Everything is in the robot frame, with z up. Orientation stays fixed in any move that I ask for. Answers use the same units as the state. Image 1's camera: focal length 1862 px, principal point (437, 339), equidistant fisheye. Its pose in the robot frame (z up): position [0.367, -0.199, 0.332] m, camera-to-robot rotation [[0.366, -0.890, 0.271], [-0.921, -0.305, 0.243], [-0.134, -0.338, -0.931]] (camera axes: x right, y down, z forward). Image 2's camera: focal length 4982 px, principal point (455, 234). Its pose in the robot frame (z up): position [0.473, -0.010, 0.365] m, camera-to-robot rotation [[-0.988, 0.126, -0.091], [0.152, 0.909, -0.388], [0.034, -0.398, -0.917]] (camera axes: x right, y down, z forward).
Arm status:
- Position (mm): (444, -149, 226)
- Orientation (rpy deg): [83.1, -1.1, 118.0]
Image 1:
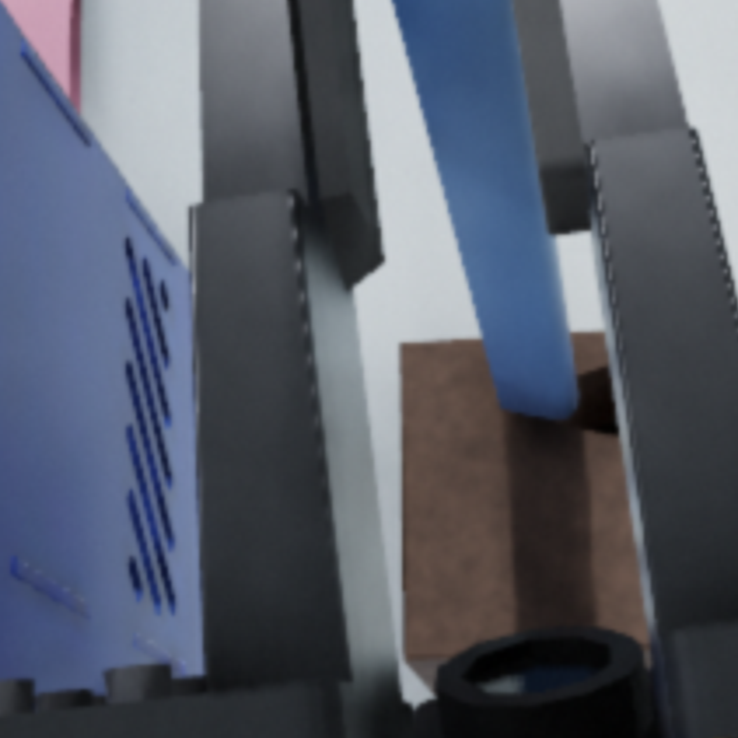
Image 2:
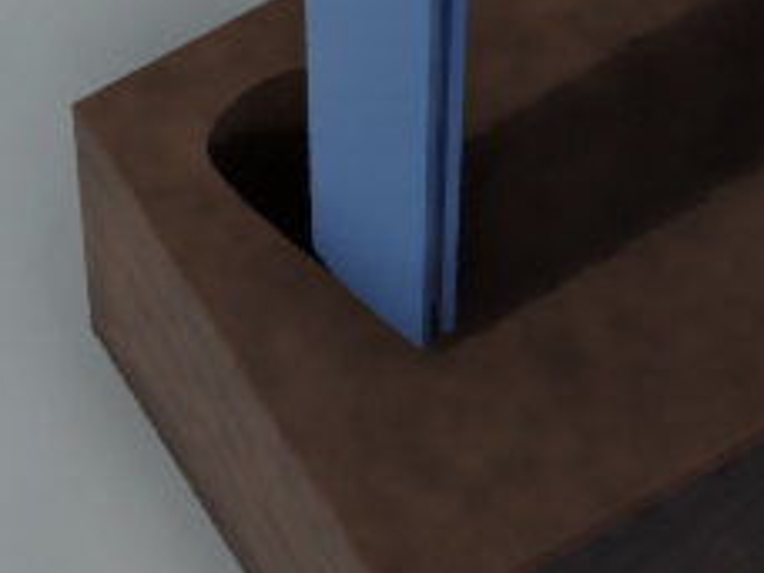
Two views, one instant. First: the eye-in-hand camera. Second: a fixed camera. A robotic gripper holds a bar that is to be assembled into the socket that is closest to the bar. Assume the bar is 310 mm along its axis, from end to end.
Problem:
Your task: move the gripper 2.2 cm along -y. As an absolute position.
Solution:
(444, -171, 226)
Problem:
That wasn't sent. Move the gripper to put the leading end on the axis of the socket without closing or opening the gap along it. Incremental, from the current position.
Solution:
(3, -8, 0)
